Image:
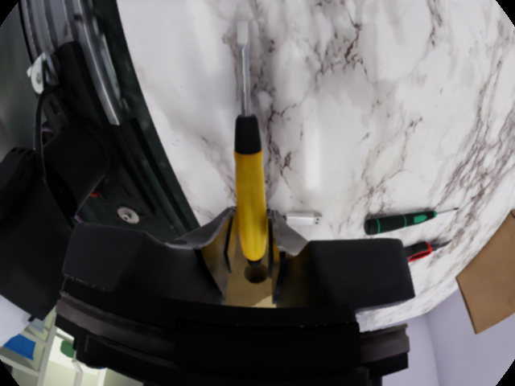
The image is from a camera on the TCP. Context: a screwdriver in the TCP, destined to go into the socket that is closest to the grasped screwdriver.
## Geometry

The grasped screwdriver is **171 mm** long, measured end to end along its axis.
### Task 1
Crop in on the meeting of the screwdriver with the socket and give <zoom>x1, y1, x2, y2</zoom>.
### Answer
<zoom>200, 170, 330, 300</zoom>
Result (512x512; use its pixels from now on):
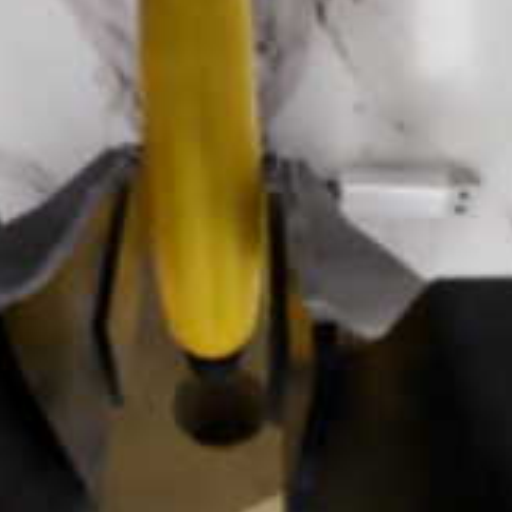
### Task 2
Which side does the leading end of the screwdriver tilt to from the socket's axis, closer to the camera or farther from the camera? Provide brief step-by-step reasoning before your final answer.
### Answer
Leading end at (214, 368)
50 mm back along its center line: (204, 201)
If it were straight, that would be at (195, 223)
The difference has a component of 21.9 px farther from the camera
At about 4.32 px/mm, that's 21.9 / 4.32 = 5.1 mm
Its rear end leans asin(5.1 / 50) = 6° that way, so its leading end points closer to the camera
So: Closer
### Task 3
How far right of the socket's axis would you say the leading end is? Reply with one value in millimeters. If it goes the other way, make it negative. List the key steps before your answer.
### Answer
Leading end at (214, 368), socket at (220, 404)
Gap along the axis ≈ 17.0 mm
Pushed straight in, it lands at (219, 403)
Its miss has a component of 1.0 px left
Scale that way ≈ 4.29 px/mm
Offset = 1.0 / 4.29 = 0.2 mm
So: -0.2
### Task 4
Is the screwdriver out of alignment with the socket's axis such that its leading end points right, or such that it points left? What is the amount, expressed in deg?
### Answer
Left, 2 deg
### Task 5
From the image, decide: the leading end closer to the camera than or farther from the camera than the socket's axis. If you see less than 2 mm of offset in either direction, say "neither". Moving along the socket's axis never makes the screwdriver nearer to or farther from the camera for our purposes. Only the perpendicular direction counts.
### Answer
neither
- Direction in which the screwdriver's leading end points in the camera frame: [0.03, 0.82, 0.57]
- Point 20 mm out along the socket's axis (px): (215, 362)
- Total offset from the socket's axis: 0.4 mm
